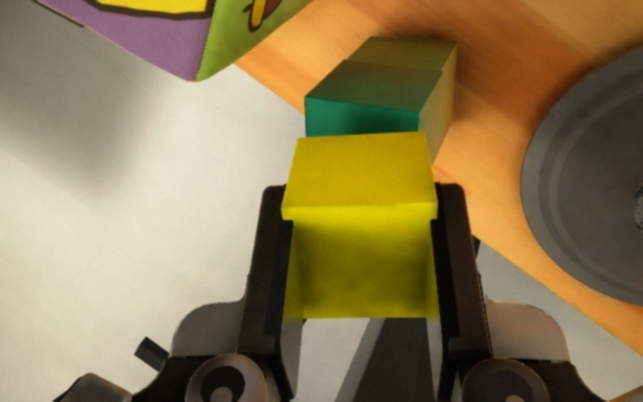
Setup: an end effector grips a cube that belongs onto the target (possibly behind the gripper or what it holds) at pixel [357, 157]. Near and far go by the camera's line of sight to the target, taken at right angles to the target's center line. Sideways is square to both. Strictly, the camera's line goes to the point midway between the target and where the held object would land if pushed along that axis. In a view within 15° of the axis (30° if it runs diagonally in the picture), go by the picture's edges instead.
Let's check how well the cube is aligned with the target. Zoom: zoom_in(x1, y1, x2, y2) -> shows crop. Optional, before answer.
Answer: zoom_in(220, 30, 550, 360)
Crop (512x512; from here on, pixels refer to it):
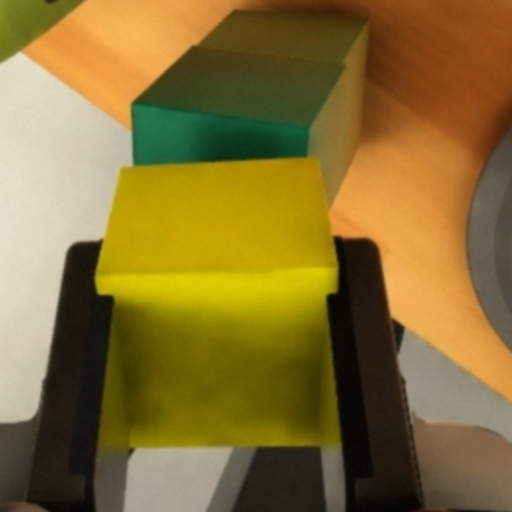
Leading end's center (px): [222, 246]
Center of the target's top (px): [214, 197]
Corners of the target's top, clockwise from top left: [128, 102], [309, 128], [295, 287], [134, 254]
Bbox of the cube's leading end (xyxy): [120, 156, 318, 323]
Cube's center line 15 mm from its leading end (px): [221, 303]
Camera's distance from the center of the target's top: 14.0 cm
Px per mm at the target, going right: 6.1
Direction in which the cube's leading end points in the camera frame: [0.07, -0.56, 0.83]
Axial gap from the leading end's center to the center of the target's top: 10.4 mm
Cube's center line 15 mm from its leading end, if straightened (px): [189, 299]
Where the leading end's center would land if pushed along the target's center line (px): [242, 214]
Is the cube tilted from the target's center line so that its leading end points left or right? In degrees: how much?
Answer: 16 degrees left
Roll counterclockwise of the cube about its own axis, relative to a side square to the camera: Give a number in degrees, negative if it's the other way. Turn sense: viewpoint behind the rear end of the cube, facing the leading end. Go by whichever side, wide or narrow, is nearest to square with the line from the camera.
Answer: 3
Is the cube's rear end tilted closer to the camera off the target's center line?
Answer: Yes
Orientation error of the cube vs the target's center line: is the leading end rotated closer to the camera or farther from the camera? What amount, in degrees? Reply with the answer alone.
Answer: 8 degrees farther
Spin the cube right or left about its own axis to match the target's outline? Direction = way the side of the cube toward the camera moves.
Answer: Right
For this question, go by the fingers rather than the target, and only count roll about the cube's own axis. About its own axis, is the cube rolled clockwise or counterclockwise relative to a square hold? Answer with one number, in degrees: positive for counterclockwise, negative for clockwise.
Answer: 1
